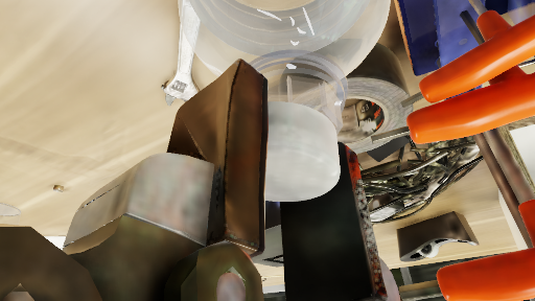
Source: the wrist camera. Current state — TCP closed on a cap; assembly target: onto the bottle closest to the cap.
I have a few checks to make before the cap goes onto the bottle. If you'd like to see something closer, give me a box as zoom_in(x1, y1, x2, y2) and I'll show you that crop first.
zoom_in(180, 50, 370, 240)
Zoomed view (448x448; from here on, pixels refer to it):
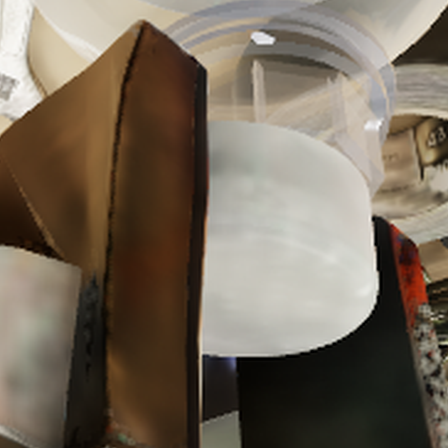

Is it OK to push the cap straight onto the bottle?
No. Swing the cap's back end 5° right, pivoting on its leading end. Shift the cap 0.4 cm right. Then guide it straight on.
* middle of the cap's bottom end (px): [233, 205]
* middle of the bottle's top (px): [274, 191]
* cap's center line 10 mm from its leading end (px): [226, 294]
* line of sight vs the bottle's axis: 55°
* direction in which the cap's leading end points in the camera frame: [0.08, -0.85, 0.52]
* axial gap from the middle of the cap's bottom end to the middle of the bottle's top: 0.2 cm
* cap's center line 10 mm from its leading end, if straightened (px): [236, 294]
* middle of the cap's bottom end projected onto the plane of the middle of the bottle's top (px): [233, 191]
